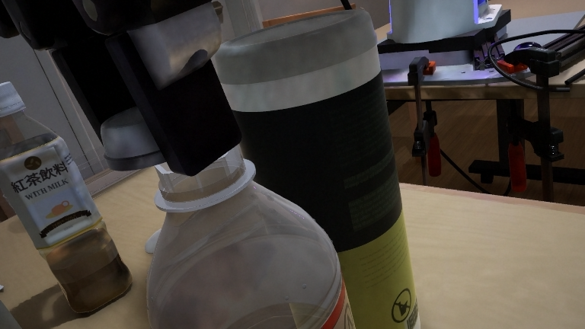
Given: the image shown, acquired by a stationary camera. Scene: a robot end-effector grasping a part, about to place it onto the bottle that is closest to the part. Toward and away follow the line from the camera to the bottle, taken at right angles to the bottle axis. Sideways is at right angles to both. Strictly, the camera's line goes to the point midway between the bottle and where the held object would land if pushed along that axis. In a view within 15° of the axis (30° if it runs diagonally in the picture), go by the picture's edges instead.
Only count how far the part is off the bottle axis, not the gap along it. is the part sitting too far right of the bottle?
no
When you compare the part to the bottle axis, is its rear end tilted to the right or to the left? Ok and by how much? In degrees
1 deg right
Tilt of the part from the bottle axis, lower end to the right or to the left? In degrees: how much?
1 deg left
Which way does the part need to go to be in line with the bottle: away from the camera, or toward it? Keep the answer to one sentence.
It needs to go toward the camera.
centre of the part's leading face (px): (160, 148)
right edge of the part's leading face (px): (208, 132)
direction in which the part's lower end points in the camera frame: [0.22, 0.89, 0.39]
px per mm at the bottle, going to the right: 3.5
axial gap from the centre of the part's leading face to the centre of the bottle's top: 4 mm
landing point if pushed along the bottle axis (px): (164, 160)
